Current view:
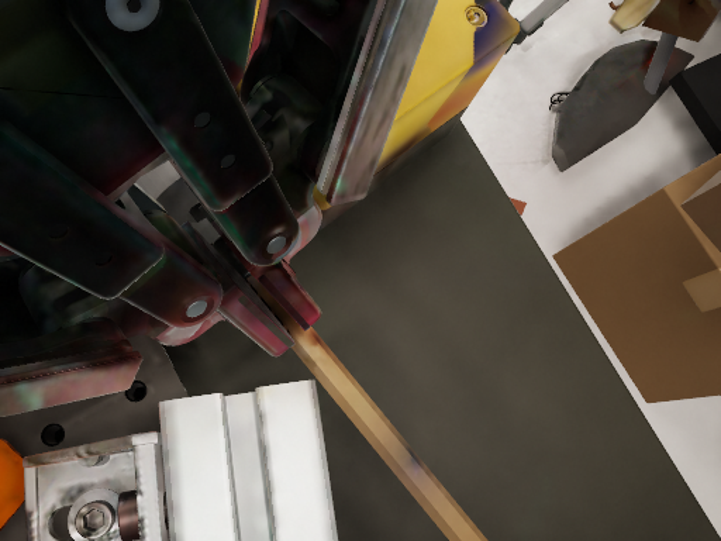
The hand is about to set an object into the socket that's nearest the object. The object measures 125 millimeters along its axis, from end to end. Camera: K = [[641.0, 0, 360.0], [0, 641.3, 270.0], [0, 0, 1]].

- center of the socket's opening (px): (200, 211)
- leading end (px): (220, 238)
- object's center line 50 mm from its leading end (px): (343, 388)
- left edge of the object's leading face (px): (210, 247)
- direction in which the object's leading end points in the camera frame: [-0.64, -0.76, 0.07]
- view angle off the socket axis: 57 degrees
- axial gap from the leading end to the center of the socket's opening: 4.7 mm
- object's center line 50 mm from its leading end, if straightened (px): (335, 388)
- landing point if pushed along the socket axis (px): (211, 226)
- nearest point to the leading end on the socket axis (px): (210, 224)

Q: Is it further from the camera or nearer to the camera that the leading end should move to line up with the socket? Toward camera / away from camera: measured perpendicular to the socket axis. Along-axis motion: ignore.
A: nearer

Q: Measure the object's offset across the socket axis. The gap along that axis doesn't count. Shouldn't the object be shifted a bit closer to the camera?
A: Yes

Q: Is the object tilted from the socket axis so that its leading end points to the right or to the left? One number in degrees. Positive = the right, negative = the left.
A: -2

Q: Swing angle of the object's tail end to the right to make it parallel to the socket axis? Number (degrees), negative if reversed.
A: -2

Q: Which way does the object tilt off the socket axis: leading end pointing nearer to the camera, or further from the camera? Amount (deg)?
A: nearer, 16 degrees

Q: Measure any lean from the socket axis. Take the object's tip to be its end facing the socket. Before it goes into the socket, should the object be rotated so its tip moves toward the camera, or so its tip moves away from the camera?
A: It should be rotated so its tip moves away from the camera.
